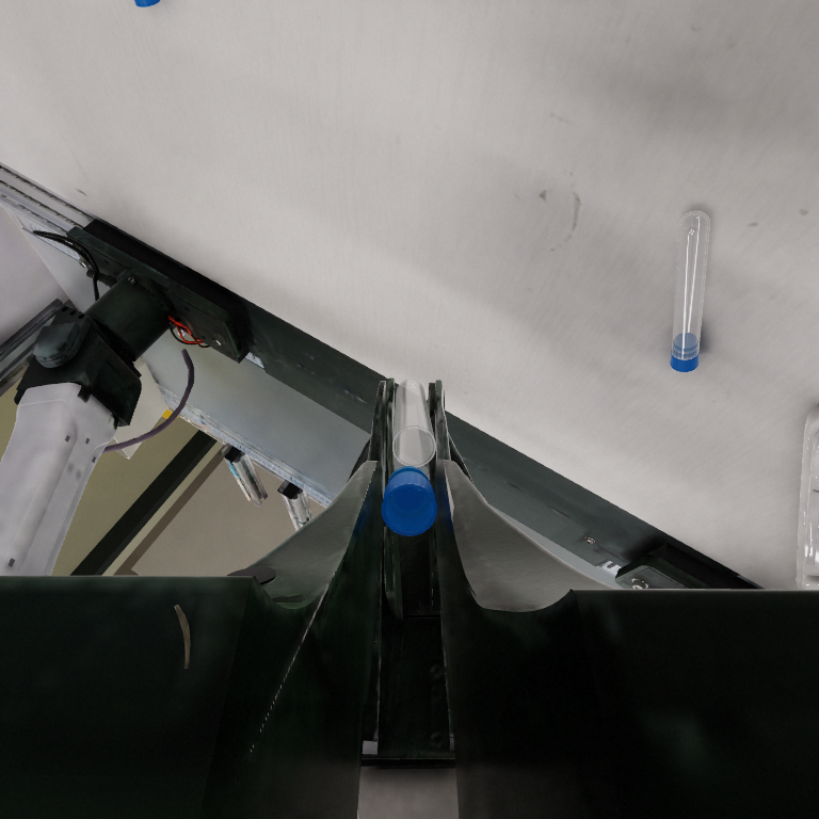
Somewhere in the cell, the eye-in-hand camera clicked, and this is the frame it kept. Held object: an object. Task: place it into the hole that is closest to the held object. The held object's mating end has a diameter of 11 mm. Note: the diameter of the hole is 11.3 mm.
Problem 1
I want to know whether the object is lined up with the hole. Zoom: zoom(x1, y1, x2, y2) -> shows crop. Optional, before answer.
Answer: zoom(340, 400, 480, 540)
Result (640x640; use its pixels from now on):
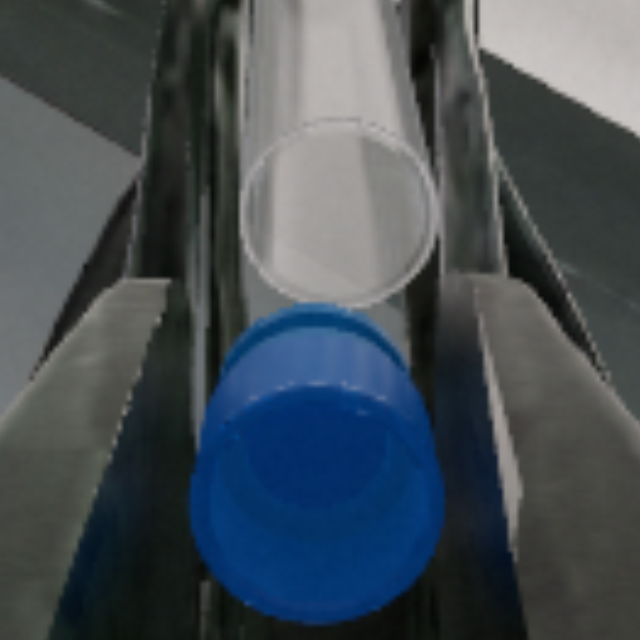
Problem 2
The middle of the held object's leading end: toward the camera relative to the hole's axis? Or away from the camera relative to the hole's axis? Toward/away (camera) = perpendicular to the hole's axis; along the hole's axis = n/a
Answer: Away
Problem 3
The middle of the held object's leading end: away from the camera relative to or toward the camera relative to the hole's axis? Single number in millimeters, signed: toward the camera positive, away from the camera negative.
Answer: -6.4
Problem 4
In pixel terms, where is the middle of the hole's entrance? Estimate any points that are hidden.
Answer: (339, 215)
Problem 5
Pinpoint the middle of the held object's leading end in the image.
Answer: (314, 385)
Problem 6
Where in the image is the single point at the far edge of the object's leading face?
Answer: (319, 475)
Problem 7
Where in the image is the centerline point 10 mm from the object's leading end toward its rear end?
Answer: (316, 454)
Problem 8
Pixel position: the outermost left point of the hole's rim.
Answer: (244, 220)
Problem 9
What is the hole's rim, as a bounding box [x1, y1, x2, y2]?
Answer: [245, 125, 432, 303]
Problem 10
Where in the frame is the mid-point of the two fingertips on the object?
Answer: (320, 250)
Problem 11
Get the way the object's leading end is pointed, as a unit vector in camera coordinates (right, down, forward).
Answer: [-0.01, -0.24, 0.97]
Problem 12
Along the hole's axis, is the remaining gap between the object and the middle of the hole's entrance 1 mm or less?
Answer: No
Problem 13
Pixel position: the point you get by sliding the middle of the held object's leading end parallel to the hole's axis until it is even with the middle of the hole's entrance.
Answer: (312, 316)
